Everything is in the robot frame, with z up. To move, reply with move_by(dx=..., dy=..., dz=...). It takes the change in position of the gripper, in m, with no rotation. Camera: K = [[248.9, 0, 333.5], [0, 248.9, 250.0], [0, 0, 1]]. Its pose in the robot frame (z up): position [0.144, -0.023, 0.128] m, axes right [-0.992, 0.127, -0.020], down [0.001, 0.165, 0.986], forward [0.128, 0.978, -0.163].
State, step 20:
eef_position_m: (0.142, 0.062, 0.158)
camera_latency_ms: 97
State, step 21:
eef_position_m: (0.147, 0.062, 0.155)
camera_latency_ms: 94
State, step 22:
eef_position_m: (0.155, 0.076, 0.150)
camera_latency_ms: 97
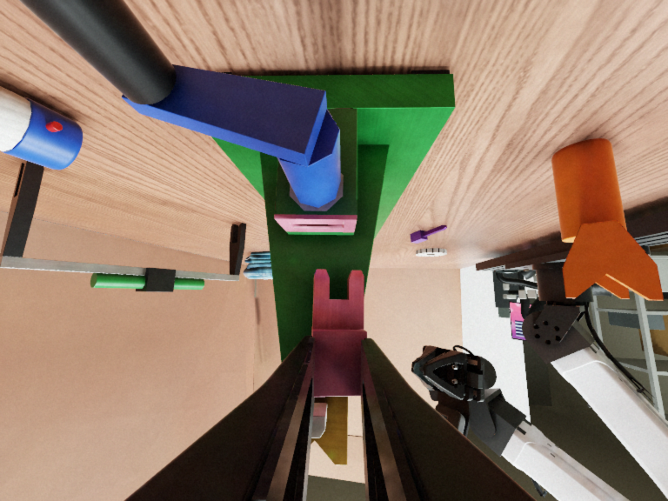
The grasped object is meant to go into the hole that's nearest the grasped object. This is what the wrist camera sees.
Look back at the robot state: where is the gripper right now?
(0.155, 0.076, 0.150)
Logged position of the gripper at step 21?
(0.147, 0.062, 0.155)
